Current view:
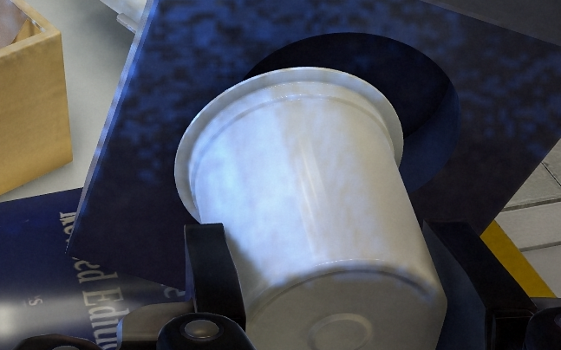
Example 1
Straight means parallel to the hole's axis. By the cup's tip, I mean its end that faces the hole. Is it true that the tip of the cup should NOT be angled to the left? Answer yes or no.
yes

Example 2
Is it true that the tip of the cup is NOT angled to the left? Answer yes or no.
no

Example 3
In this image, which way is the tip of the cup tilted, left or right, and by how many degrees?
Left, 12 degrees

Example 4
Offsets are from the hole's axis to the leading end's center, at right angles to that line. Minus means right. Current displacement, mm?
11.1 mm

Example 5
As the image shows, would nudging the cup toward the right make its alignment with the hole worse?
No
